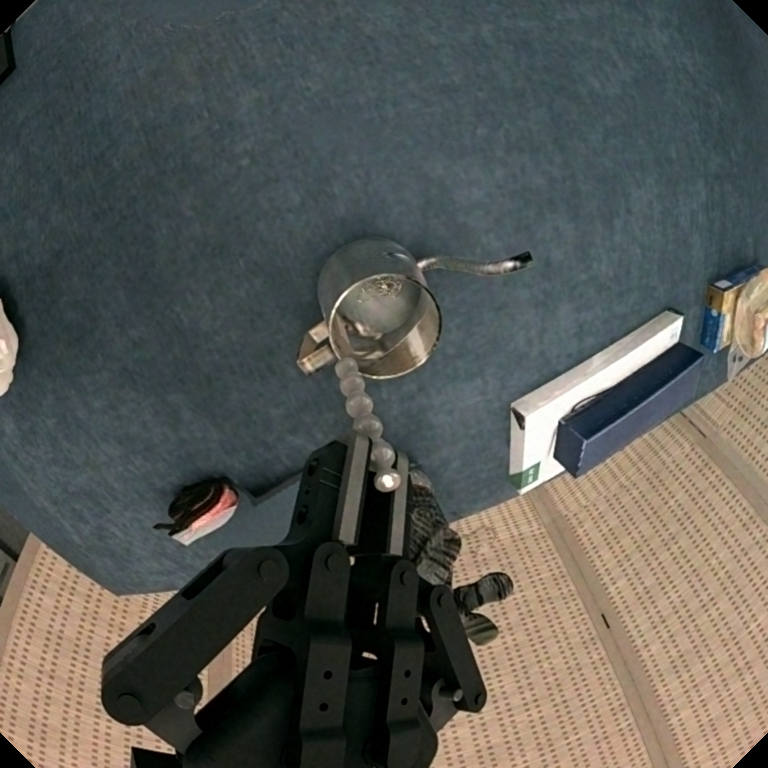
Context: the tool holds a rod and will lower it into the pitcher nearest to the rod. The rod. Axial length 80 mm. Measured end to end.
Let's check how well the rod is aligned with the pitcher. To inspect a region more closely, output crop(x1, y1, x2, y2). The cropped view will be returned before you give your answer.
crop(240, 160, 550, 470)
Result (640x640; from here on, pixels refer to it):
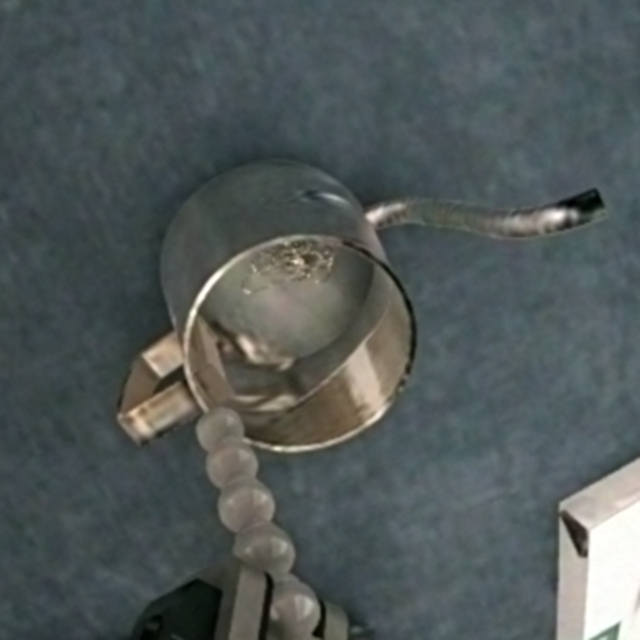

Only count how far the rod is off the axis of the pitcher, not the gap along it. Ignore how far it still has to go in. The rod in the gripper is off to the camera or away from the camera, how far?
Away from the camera, 1.6 mm.

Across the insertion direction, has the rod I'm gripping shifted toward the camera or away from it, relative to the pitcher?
It has shifted away from the camera.

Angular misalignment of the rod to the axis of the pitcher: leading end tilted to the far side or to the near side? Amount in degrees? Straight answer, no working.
1° to the far side

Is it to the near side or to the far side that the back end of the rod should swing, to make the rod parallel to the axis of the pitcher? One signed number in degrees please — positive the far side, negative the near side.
1

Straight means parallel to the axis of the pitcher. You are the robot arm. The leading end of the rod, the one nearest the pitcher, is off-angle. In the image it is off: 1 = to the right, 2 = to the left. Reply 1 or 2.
2

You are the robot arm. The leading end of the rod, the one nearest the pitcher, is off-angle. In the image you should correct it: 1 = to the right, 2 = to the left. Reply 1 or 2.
1

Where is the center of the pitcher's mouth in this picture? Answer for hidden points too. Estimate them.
(302, 349)

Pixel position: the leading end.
(218, 426)

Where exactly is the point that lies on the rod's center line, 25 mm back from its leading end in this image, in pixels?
(238, 481)

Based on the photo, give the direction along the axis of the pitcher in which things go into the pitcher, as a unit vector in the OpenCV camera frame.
[-0.15, -0.54, 0.83]

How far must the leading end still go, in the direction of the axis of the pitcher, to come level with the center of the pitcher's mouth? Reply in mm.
26.7 mm

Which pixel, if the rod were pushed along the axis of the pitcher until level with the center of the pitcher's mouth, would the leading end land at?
(213, 377)
